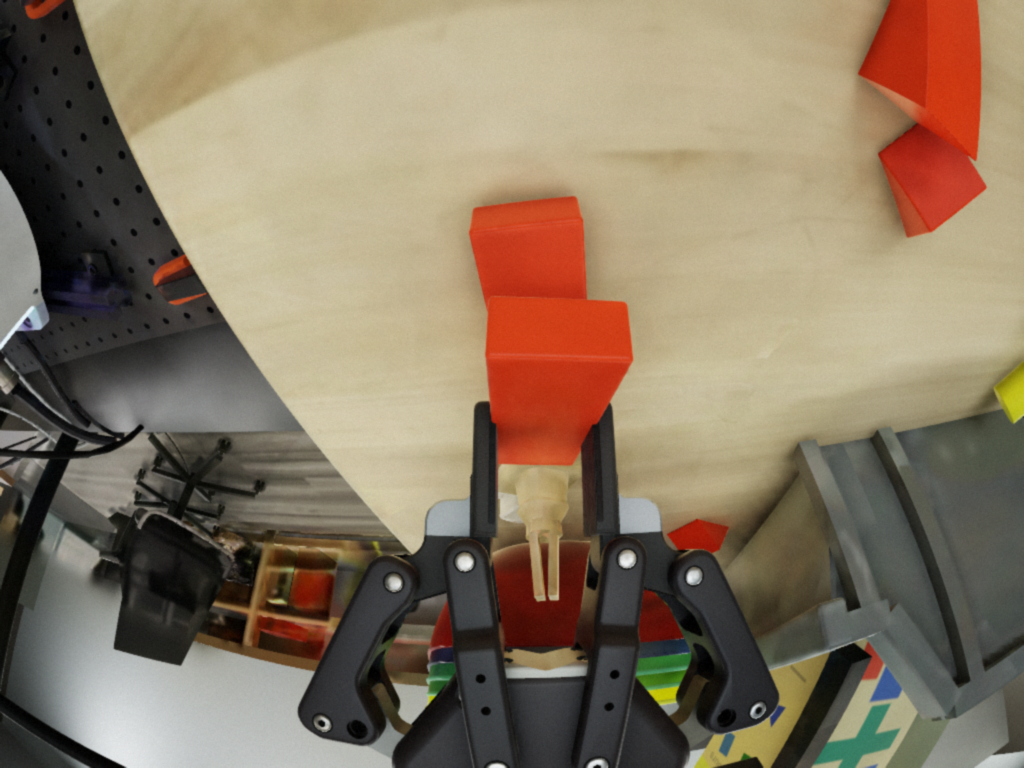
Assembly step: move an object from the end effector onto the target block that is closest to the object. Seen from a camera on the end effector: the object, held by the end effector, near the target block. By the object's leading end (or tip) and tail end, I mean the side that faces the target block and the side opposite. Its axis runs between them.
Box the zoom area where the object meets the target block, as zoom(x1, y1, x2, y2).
zoom(300, 90, 820, 610)
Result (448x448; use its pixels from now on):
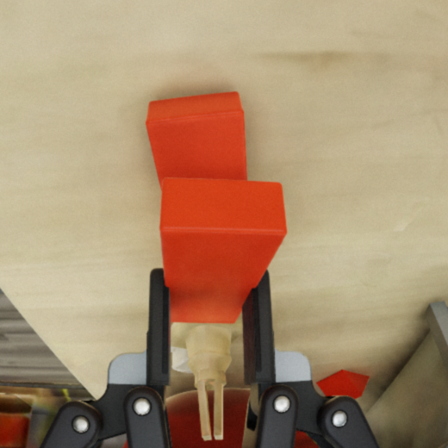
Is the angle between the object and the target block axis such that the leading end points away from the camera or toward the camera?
Toward
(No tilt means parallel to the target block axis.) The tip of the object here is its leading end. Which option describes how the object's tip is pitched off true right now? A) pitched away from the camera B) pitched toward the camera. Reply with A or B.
B
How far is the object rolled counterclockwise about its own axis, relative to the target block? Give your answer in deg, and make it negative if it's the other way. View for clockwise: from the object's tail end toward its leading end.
-9
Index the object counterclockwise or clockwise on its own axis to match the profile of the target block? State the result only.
Counterclockwise
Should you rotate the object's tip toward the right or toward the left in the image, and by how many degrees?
Toward the left, 3°
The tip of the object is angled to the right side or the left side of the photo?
It is angled to the right side.
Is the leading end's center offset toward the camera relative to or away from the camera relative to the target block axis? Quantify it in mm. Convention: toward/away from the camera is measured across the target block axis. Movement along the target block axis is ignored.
Away, 0.5 mm
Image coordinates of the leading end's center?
[209, 251]
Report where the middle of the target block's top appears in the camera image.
[208, 222]
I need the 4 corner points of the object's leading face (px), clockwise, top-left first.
[162, 175], [282, 180], [234, 292], [169, 290]
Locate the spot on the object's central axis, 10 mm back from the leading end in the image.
[209, 279]
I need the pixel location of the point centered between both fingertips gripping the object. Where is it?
[207, 275]
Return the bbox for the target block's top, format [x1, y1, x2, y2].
[143, 109, 250, 295]
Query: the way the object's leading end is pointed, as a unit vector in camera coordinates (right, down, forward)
[0.02, -0.92, 0.40]
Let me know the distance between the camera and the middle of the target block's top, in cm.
14.1 cm
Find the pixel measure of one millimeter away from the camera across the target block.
2.0
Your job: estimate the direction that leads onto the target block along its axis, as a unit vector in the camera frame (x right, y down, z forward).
[0.01, -0.76, 0.65]
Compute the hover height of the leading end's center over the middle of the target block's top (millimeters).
13.5 mm
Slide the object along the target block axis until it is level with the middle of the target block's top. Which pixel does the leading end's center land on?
[208, 223]
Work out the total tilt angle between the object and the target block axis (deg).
17°
